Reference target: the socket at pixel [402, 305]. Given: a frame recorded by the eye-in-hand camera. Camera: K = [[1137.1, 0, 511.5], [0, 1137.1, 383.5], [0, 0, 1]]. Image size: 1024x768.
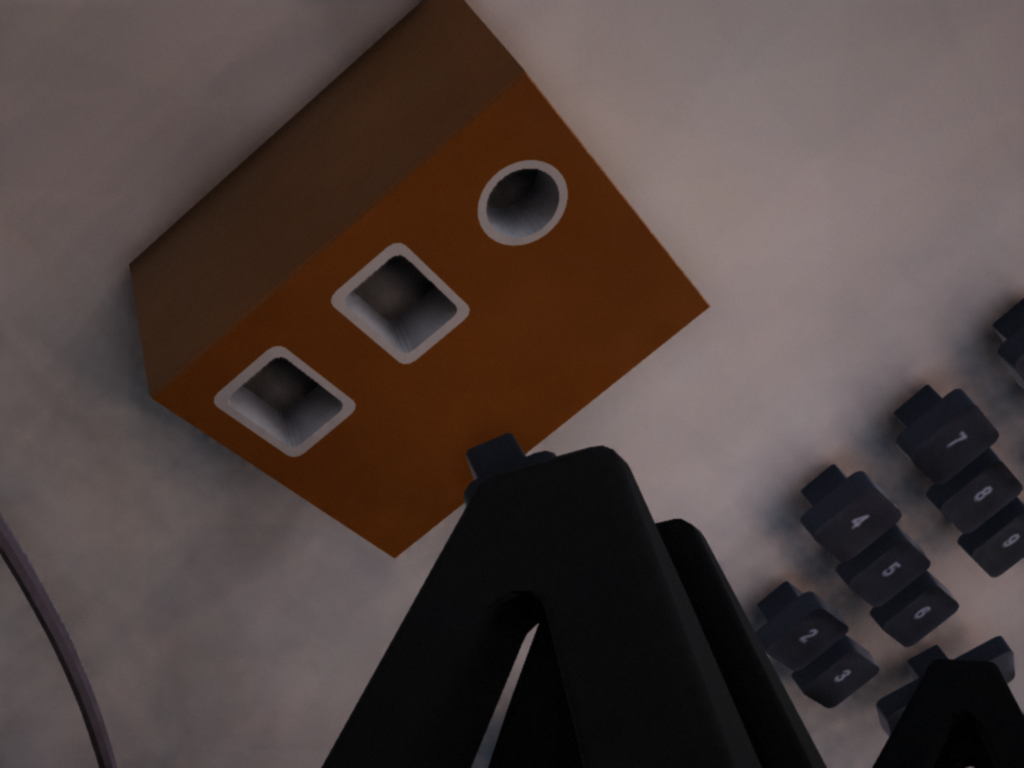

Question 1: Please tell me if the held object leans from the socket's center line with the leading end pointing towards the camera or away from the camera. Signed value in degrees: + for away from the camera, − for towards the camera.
-1
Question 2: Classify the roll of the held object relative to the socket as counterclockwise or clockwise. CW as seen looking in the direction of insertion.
clockwise
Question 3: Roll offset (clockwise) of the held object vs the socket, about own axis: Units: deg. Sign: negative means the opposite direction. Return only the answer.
24
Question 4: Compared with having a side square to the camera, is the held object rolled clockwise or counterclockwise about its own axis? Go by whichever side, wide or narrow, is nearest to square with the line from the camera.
clockwise
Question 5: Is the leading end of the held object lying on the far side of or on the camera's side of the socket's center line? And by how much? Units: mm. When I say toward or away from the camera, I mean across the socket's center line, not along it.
far side, 9.6 mm
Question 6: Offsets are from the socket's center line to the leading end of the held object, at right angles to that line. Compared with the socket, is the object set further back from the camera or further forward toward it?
Further back
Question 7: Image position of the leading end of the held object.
(496, 468)
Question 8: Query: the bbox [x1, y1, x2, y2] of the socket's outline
[340, 251, 461, 356]
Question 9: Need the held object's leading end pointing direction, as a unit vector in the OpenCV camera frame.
[-0.36, -0.59, 0.73]
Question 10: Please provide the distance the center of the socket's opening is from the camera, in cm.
13.1 cm
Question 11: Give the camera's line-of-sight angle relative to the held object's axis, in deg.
47°
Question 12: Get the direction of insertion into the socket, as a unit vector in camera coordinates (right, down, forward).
[-0.33, -0.59, 0.74]
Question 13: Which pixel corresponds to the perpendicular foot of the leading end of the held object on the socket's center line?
(454, 415)
